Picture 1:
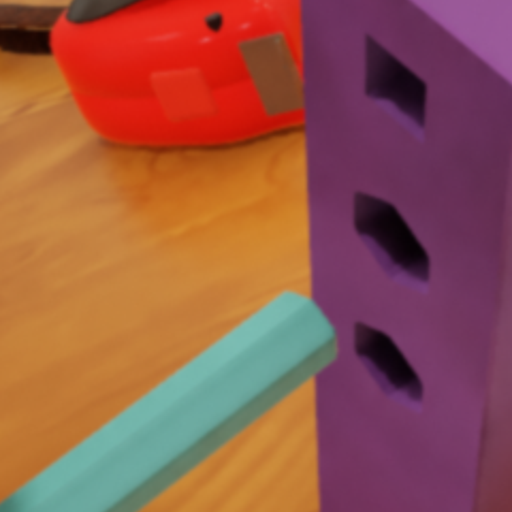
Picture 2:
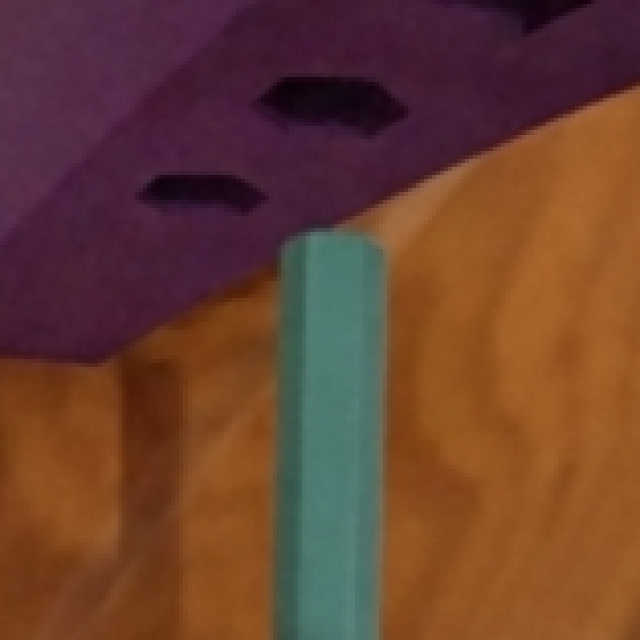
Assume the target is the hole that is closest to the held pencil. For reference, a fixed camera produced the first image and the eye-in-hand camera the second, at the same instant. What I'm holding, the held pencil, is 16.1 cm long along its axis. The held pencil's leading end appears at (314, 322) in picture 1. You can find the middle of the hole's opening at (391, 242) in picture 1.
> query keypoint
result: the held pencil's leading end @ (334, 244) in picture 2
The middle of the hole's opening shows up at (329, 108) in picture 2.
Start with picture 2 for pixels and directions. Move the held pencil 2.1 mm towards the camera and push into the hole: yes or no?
Yes. It's already straight, so go ahead.
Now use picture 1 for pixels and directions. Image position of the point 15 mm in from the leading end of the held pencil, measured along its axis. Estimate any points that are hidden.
(205, 404)
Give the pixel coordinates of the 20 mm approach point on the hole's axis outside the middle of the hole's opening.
(247, 342)
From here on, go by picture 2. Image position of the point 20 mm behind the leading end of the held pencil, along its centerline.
(329, 467)
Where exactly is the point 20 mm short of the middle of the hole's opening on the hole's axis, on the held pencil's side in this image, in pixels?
(321, 317)
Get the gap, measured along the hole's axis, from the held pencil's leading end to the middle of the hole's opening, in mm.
12.5
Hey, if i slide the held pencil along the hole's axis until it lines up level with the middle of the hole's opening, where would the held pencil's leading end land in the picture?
(339, 119)
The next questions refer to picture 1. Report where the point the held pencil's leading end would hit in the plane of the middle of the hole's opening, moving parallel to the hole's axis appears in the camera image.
(402, 260)
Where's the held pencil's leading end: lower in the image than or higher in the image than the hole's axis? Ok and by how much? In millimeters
2.2 mm lower
